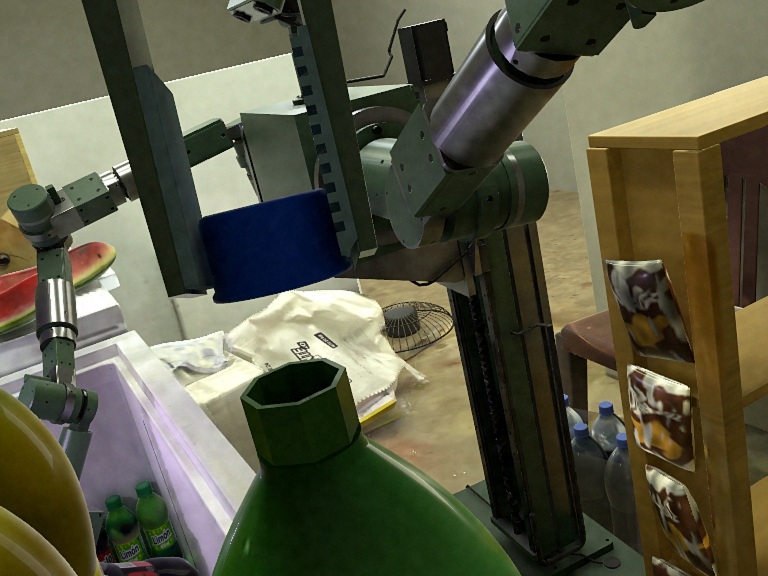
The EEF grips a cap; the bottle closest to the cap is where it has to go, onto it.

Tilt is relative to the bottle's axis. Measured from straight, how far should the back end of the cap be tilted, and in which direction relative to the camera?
10°, toward the camera
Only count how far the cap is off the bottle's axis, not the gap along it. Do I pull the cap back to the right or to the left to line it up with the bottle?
left
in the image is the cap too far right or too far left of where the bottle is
too far right
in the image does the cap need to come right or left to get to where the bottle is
left
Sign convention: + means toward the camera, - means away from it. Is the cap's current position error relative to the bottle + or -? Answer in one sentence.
The error is +.
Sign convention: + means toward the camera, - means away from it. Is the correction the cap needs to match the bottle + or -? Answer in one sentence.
The correction is -.
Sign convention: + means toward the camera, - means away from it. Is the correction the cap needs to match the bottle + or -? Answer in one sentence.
The correction is -.
